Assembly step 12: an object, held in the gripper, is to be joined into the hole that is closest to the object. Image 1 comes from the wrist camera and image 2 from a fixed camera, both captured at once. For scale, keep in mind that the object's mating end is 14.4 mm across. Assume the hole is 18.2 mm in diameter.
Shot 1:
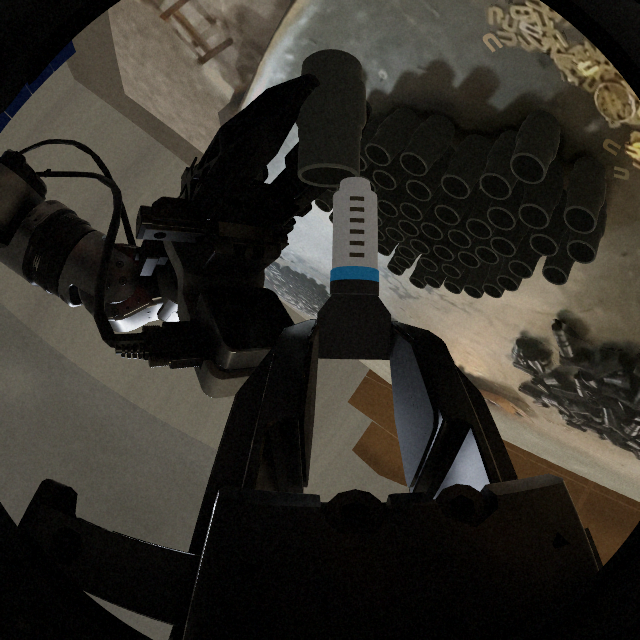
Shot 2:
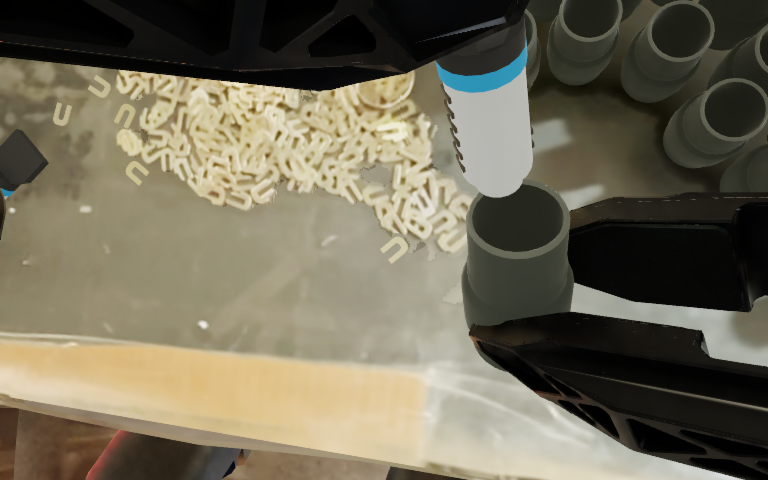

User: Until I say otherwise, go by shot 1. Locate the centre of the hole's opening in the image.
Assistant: (328, 177)
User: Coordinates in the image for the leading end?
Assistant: (355, 183)
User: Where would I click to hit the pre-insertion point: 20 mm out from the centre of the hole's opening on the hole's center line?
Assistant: (326, 234)
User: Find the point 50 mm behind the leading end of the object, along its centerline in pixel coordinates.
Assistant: (353, 333)
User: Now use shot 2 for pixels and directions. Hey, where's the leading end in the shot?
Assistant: (498, 179)
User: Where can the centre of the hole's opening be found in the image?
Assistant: (517, 214)
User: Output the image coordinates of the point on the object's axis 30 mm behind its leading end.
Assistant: (482, 64)
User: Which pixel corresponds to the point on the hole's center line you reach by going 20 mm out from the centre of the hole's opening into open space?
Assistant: (516, 143)
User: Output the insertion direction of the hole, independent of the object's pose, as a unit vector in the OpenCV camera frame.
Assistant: [0.17, 0.61, 0.78]
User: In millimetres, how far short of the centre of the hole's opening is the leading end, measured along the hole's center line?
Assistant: 2 mm
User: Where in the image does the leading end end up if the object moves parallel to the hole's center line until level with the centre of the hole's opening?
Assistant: (499, 185)
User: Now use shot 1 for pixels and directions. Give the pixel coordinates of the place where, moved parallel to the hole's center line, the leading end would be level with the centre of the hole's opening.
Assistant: (355, 178)
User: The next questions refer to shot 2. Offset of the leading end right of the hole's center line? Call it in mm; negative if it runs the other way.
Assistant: -4
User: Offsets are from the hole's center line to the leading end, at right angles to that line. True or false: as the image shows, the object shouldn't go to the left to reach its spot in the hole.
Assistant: True
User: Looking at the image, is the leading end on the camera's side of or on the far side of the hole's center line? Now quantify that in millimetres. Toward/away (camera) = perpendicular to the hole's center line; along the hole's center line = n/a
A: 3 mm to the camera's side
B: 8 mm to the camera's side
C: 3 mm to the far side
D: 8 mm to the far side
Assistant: D
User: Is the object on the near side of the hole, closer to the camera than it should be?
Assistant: No
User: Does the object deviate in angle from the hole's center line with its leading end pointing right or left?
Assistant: right
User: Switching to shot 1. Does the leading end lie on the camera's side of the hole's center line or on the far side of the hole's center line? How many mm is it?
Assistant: 0 mm
